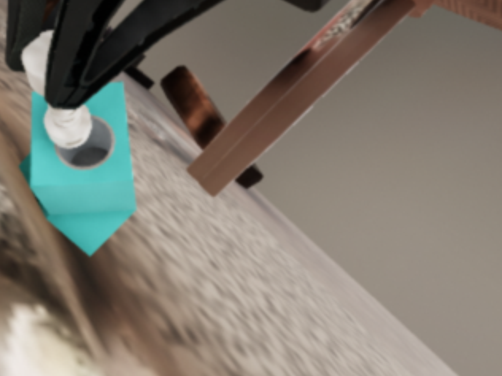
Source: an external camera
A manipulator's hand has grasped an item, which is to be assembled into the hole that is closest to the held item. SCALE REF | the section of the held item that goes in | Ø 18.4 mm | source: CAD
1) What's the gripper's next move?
Tilt the item's back end 3° to the left, pivoting on its leading end. Shift the item 4.2 mm to the right and 4.7 mm nearer to the camera. Then guide it straight in.
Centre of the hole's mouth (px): (84, 141)
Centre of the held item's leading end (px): (69, 130)
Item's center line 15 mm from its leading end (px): (65, 112)
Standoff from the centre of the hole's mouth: 4.4 mm
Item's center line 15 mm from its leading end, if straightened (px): (63, 113)
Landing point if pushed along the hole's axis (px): (71, 135)
